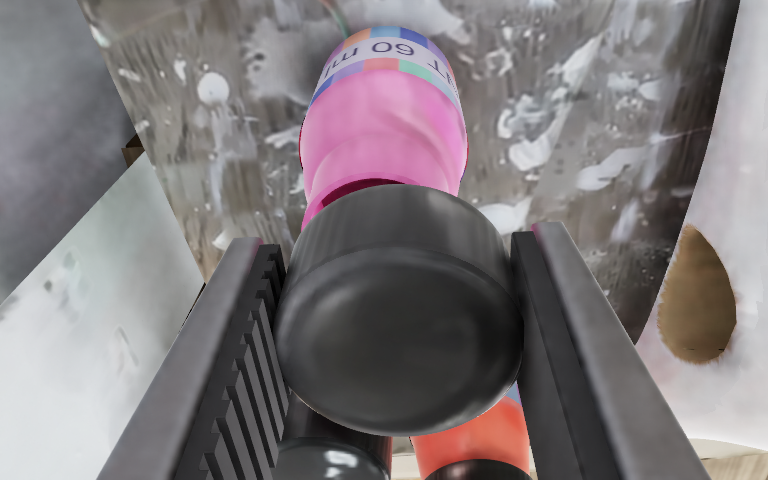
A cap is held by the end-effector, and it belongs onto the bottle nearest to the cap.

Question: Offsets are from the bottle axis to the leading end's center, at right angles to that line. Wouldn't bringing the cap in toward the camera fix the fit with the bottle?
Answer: No
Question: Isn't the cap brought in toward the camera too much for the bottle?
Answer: Yes
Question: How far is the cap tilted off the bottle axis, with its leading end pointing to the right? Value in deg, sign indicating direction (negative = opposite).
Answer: 0
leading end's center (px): (399, 281)
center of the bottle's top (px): (377, 240)
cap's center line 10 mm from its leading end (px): (399, 321)
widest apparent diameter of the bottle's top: 153 px
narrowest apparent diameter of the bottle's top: 127 px
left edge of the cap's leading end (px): (289, 276)
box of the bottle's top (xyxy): [301, 172, 454, 299]
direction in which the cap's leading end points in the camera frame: [0.03, -0.54, 0.84]
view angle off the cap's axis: 37°
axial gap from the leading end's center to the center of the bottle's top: 14.3 mm
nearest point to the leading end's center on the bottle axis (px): (373, 288)
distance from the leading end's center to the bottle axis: 4.5 mm
